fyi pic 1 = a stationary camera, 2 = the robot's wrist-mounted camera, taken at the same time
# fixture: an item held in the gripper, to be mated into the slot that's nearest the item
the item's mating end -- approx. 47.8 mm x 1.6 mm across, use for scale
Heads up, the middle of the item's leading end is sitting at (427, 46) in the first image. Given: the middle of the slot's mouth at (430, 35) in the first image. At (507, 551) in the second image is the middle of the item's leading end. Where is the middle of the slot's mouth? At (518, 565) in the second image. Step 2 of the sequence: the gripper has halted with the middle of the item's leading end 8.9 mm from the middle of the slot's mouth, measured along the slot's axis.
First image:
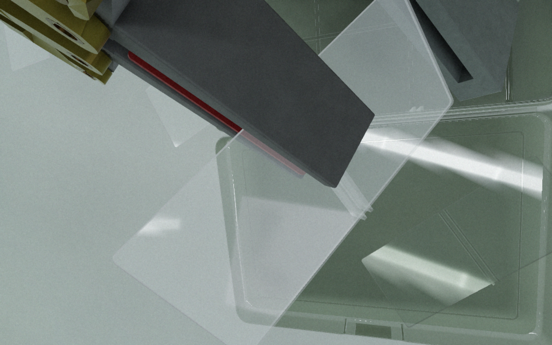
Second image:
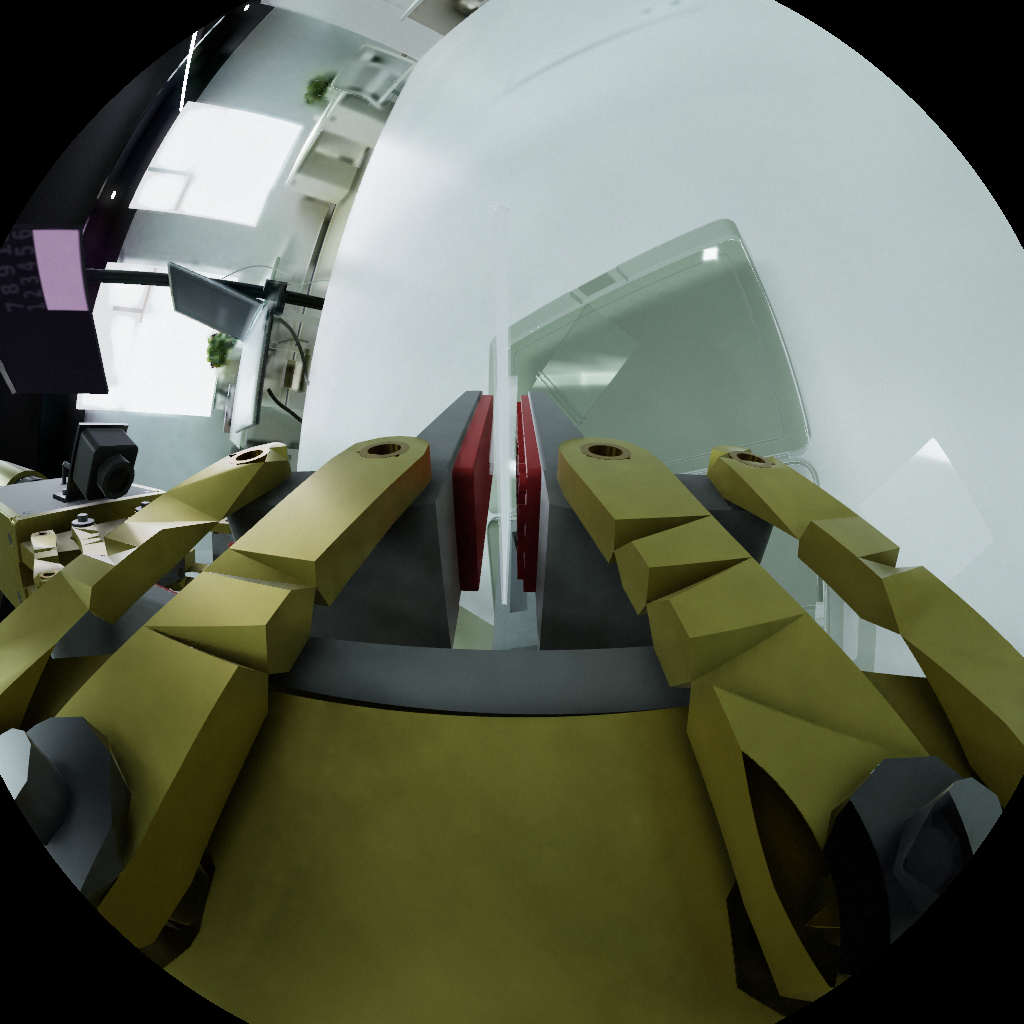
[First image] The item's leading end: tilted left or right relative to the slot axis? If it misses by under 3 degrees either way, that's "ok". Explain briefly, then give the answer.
Leading end at (427, 46)
50 mm back along its center line: (336, 148)
If it were straight, that would be at (386, 175)
The difference has a component of 55.8 px left
At about 3.51 px/mm, that's 55.8 / 3.51 = 15.9 mm
Its rear end leans asin(15.9 / 50) = 19° that way, so its leading end points right
So: right

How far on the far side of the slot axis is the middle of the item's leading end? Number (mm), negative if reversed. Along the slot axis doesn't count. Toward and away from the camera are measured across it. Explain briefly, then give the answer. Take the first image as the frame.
The first image: leading end at (427, 46), slot at (430, 35)
The second image: leading end at (507, 551), slot at (518, 565)
Let g be the gap along the axis, d the offset away from the first image's camera, and s the offset to the right in the first image
s ≈ 0.0 mm
In the first image it looks 3.4 mm out along the axis: 0.68 g + 0.74 d = 3.4
In the second image it looks -2.8 mm across the axis (right is positive): 0.77 d - 0.64 s = -2.8
Solving: g = 9.0 mm, d = -3.6 mm
So: -3.6

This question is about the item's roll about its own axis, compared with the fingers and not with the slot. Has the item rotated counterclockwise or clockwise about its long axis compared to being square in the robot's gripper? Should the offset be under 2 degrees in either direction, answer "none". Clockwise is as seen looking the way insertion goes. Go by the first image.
none

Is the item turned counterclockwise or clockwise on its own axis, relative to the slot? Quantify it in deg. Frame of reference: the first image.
clockwise, 3 degrees
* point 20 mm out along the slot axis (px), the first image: (417, 78)
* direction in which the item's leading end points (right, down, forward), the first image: [0.66, -0.71, 0.25]
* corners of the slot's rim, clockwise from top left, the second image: (512, 532), (525, 529), (527, 610), (509, 612)
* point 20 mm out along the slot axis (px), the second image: (507, 520)
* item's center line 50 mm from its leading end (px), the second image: (505, 433)
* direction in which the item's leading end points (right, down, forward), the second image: [0.00, 0.73, 0.68]
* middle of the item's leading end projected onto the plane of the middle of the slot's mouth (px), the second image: (512, 570)
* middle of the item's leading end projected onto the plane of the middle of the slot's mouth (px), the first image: (433, 27)

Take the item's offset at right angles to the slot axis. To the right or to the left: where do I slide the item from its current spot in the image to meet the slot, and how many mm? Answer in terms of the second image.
To the right, 2.8 mm

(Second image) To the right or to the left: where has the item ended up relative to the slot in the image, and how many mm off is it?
To the left, 2.8 mm

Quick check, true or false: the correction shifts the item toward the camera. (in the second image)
False

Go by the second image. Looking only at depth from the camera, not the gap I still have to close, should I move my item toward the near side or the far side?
Toward the far side.
